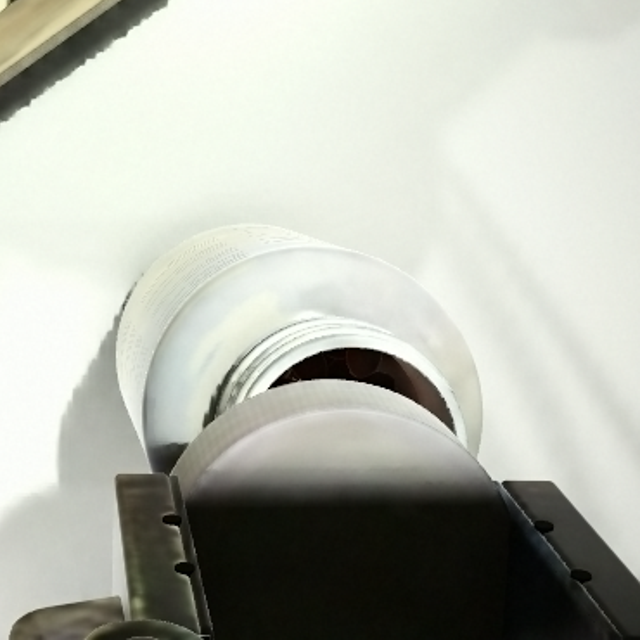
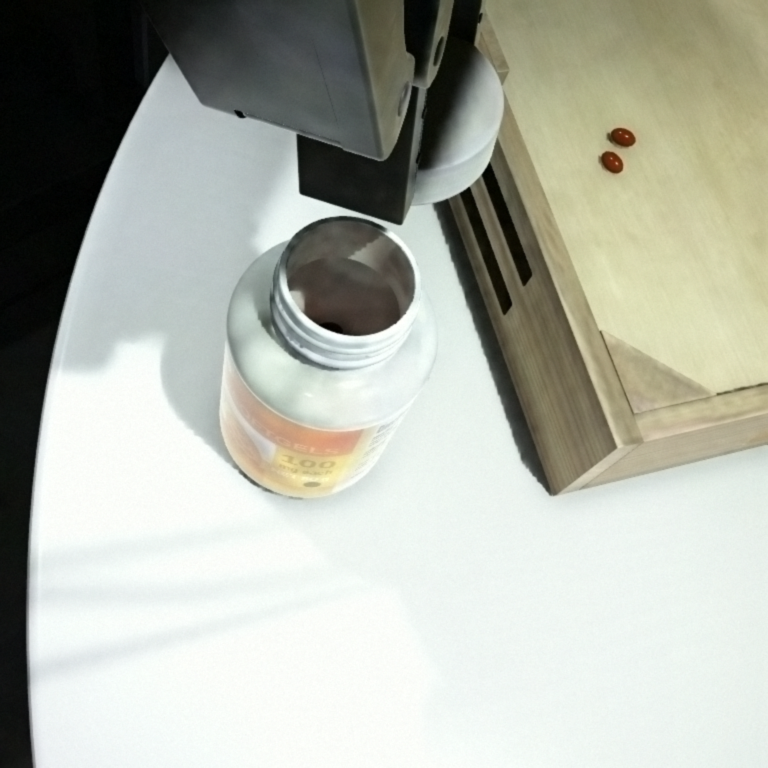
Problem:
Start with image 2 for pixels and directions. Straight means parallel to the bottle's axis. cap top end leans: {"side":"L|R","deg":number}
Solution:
{"side":"L","deg":5}
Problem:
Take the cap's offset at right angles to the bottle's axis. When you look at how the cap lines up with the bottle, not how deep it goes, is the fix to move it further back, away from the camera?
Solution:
No
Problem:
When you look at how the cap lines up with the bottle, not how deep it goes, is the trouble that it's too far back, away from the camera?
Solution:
Yes
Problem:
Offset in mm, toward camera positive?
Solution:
-13.1 mm
